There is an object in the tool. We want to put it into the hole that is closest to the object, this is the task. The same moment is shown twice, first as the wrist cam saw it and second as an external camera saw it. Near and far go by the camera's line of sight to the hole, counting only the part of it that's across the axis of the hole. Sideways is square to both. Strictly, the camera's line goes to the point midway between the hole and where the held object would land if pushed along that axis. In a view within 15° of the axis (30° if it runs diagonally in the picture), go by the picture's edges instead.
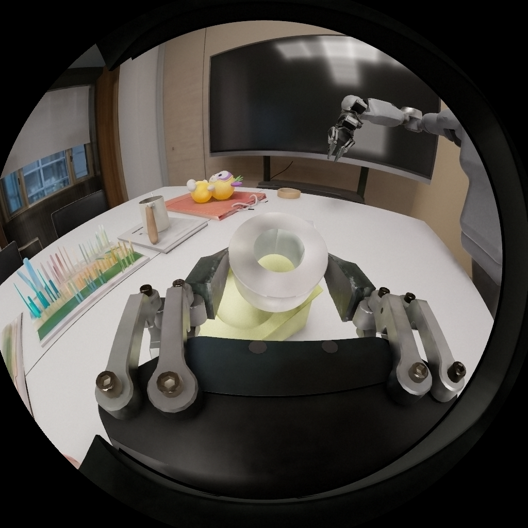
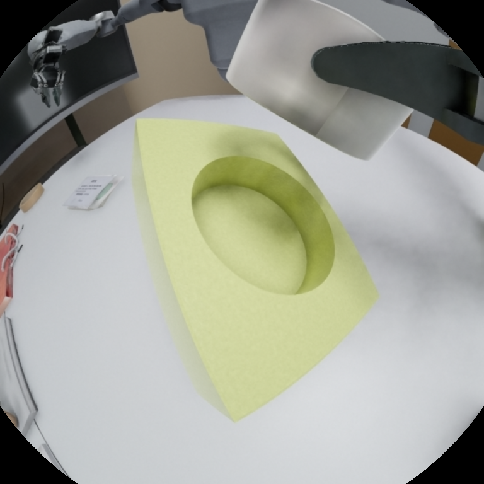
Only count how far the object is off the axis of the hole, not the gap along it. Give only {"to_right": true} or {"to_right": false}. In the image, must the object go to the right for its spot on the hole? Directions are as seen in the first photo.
{"to_right": false}
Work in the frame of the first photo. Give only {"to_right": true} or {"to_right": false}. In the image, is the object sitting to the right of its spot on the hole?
{"to_right": true}
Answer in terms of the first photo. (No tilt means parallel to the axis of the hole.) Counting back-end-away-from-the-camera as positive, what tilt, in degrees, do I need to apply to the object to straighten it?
-4 degrees
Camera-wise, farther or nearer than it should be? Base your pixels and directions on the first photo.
Farther
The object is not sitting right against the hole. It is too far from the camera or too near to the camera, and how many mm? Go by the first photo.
Too far from the camera, by 8.8 mm.
